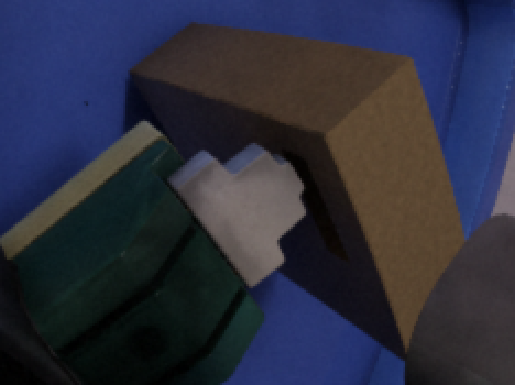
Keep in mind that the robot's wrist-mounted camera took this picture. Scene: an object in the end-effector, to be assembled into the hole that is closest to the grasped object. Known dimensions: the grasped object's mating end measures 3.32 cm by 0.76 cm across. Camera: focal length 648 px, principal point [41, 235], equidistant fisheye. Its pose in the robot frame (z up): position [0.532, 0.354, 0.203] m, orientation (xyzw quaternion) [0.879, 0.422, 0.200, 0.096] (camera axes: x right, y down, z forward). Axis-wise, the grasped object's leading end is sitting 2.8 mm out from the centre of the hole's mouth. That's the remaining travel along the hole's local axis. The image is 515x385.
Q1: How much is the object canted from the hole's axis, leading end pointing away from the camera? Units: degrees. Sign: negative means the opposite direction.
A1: -9.6
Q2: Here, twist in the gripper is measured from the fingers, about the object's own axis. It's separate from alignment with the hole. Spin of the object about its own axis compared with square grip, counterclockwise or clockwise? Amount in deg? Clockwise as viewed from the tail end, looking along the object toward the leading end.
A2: 6.3° counterclockwise
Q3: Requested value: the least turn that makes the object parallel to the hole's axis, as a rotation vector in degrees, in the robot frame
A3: [-8, 0, -5]
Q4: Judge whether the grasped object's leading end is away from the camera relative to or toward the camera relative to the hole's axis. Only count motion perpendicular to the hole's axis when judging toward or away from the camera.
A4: toward
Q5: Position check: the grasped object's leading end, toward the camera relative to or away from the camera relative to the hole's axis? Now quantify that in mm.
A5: 10.3 mm toward
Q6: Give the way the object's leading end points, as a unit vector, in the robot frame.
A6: [-0.08, 0.99, 0.15]
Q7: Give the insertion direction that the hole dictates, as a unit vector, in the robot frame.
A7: [0.00, 1.00, 0.00]
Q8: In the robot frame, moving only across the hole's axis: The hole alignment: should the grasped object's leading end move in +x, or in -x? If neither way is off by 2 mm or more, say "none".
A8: +x
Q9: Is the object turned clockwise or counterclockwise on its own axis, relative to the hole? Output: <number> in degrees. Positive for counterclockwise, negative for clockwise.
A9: 4.2
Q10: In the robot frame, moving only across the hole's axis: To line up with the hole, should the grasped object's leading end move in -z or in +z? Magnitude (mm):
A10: 1.5 mm -z
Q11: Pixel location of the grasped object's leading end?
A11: [290, 169]
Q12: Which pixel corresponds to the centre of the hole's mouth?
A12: [317, 208]
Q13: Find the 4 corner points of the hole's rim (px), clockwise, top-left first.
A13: [279, 147], [303, 157], [350, 264], [328, 250]
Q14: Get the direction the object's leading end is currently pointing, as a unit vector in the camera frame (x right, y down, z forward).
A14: [0.76, -0.62, -0.17]
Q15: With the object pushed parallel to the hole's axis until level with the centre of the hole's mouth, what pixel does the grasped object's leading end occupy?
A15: [299, 162]
